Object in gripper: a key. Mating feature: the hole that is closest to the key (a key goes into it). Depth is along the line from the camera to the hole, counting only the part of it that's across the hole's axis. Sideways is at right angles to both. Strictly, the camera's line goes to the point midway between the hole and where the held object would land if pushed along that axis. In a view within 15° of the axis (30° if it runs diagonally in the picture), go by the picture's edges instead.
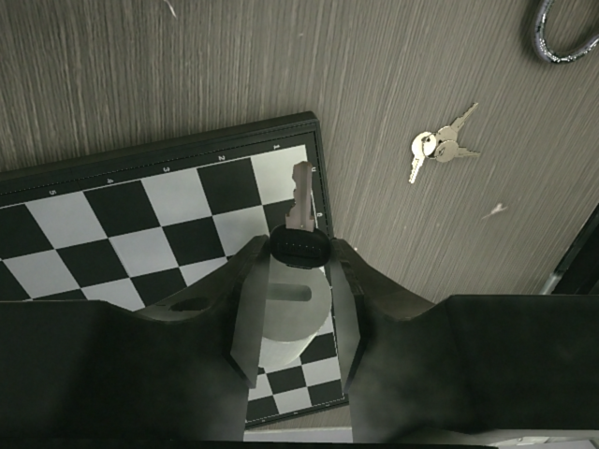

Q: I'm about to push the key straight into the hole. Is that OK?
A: No. Swing the key's tail end 12 degrees right and 5 degrees to the far side, pivoting on its leading end. Roll it 12 degrees counterclockwise, as seen from its tail end. Move the key 1.6 mm left. Then slide it straight in.
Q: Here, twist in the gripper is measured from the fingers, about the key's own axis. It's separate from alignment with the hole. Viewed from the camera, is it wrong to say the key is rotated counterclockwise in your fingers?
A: Yes
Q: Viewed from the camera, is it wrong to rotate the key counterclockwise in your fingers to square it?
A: No
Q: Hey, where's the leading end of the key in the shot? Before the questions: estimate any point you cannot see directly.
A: [299, 263]
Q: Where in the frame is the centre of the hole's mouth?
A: [283, 291]
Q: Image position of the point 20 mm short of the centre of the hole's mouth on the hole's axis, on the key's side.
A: [291, 274]
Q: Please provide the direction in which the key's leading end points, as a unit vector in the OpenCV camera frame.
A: [0.00, 0.59, 0.81]
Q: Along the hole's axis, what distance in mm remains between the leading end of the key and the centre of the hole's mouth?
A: 30.4 mm
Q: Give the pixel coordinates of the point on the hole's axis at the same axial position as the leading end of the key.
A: [296, 263]
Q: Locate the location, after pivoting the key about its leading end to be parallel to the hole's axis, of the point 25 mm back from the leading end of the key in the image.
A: [313, 233]
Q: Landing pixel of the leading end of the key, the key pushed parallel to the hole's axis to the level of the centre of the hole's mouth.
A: [286, 291]
